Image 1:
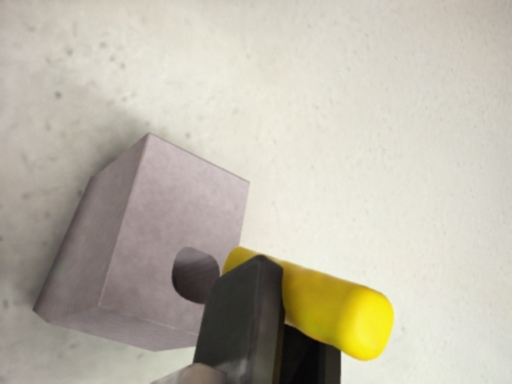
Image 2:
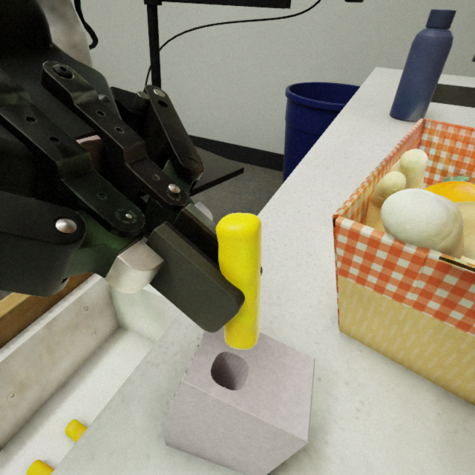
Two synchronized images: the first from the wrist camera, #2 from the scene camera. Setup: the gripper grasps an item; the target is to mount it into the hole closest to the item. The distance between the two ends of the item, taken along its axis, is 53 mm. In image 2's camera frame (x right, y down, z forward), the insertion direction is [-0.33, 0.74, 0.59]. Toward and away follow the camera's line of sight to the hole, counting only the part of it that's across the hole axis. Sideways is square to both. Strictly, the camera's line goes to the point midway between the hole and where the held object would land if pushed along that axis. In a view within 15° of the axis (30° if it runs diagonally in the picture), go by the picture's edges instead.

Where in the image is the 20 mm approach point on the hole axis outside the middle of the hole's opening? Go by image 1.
(234, 262)
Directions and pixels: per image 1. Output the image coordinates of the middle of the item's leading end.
(238, 270)
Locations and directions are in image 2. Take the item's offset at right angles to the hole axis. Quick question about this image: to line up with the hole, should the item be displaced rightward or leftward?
It should be displaced rightward.
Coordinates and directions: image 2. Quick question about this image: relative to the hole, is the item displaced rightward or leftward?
It's displaced leftward.
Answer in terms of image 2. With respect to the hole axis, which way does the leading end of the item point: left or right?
right
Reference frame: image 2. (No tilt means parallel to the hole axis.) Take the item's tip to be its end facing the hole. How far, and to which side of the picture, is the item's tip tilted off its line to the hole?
22° to the right
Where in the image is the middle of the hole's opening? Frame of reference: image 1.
(196, 274)
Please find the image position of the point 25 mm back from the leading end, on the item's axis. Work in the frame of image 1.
(289, 292)
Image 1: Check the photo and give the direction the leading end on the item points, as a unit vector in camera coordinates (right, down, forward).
[-0.49, -0.06, 0.87]
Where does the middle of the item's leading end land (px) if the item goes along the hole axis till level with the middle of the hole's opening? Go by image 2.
(224, 368)
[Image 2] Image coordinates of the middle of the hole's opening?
(230, 370)
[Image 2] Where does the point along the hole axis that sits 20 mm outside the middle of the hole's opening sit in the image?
(246, 345)
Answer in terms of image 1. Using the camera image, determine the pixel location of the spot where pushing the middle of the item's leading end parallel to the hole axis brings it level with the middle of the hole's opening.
(195, 283)
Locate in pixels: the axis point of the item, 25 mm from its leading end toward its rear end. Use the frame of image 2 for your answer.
(240, 289)
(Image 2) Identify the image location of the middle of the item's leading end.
(242, 339)
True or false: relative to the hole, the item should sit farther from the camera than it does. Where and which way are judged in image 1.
True
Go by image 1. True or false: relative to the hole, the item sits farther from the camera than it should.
False
